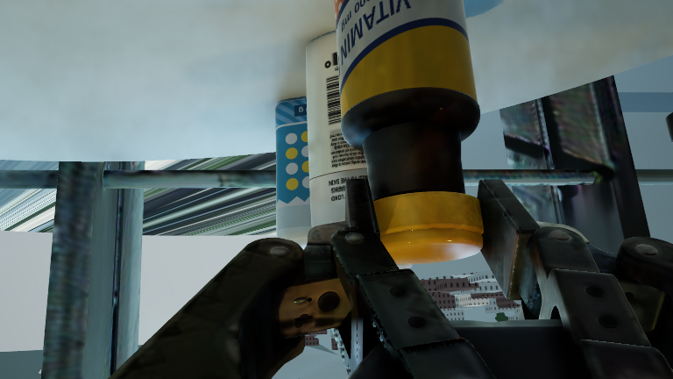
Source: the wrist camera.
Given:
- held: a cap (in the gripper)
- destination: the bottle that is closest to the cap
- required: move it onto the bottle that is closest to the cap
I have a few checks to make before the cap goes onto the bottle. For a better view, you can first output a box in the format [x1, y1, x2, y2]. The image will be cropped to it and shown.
[330, 110, 530, 310]
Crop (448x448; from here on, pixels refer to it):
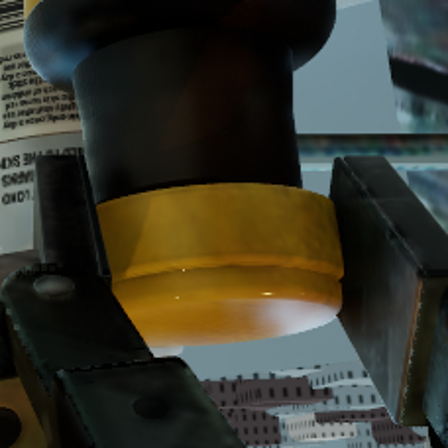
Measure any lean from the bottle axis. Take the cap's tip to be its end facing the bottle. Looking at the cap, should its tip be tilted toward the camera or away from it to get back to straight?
toward
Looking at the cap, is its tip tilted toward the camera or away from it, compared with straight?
away
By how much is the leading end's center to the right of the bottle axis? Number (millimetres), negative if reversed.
+0.2
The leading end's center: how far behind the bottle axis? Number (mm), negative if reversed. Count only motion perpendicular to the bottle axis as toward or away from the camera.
+1.6
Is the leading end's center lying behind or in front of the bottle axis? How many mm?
1.6 mm behind
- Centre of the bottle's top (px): (195, 206)
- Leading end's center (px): (198, 223)
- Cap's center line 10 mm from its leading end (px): (204, 289)
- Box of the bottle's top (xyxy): [88, 177, 304, 231]
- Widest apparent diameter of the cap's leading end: 273 px
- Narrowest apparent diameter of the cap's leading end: 70 px
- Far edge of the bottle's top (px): (197, 229)
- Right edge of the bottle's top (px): (305, 196)
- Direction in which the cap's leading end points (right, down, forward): [-0.04, -0.95, 0.30]
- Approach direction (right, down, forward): [-0.05, -0.96, 0.27]
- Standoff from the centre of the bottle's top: 2.3 mm
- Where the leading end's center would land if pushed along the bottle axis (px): (196, 209)
